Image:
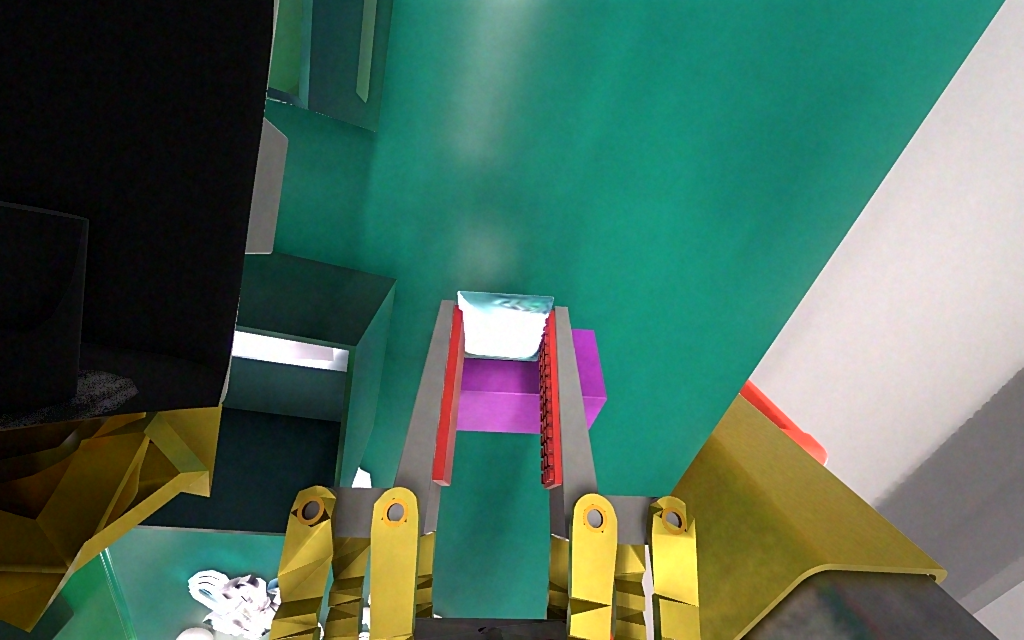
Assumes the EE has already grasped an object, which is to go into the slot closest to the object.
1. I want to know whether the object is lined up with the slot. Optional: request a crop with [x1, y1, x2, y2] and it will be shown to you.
[440, 230, 590, 380]
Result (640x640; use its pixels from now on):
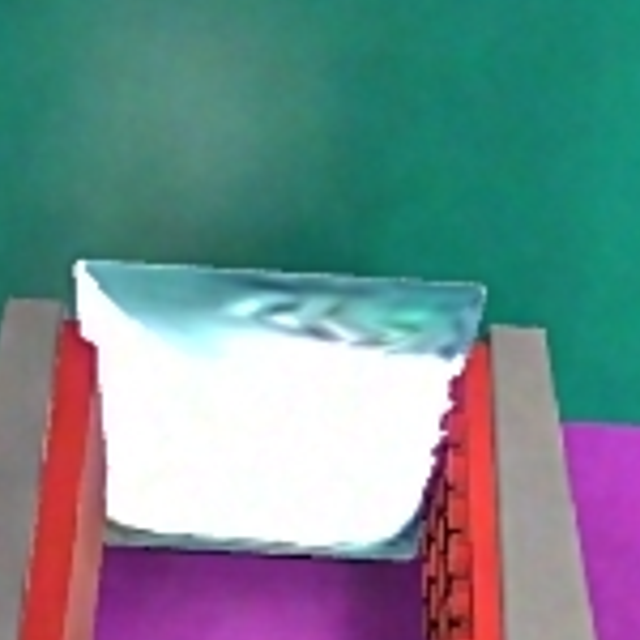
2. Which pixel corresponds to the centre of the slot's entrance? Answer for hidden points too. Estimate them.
(261, 527)
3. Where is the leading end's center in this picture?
(259, 549)
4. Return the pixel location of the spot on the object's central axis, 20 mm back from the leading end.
(268, 444)
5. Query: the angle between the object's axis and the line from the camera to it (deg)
29
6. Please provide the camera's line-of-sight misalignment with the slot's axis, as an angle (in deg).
36
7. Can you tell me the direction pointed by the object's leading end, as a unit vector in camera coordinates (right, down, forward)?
[-0.07, 0.58, 0.81]
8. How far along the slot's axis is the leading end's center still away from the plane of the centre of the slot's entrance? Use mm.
1.6 mm
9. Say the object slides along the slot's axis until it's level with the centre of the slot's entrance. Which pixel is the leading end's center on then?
(258, 558)
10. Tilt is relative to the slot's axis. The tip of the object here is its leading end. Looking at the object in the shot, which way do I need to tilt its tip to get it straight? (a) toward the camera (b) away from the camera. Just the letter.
a
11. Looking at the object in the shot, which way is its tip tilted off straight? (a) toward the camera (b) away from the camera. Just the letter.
b
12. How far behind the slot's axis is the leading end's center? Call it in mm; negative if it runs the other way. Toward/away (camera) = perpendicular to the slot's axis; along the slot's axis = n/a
-4.0
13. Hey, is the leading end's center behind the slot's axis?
no
